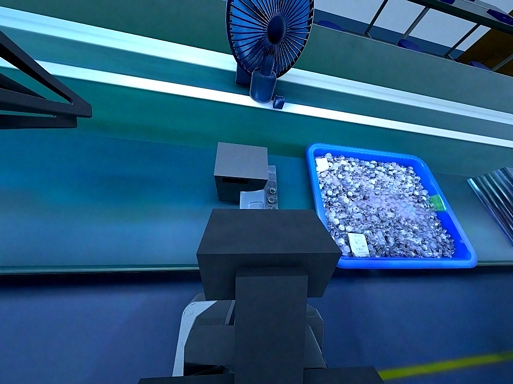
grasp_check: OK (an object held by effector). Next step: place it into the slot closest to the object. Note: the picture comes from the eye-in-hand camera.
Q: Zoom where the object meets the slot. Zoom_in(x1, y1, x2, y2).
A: zoom_in(200, 150, 310, 260)
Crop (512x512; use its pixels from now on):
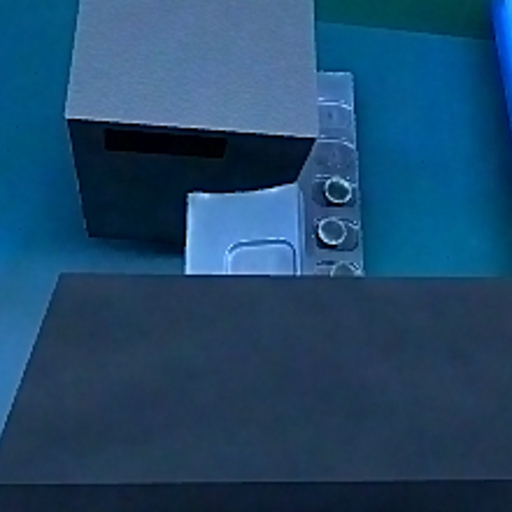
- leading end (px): (245, 194)
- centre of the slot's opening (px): (165, 144)
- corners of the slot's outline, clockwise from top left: (103, 128), (228, 138), (223, 158), (105, 150)
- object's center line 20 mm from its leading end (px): (245, 257)
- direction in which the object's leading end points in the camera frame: [-0.01, -0.92, 0.40]
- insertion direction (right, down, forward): [0.00, -0.91, 0.41]
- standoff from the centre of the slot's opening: 16 mm
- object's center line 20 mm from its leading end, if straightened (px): (245, 257)
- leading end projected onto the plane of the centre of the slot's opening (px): (246, 145)
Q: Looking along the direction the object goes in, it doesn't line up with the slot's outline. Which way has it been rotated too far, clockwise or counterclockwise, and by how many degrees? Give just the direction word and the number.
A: counterclockwise 21
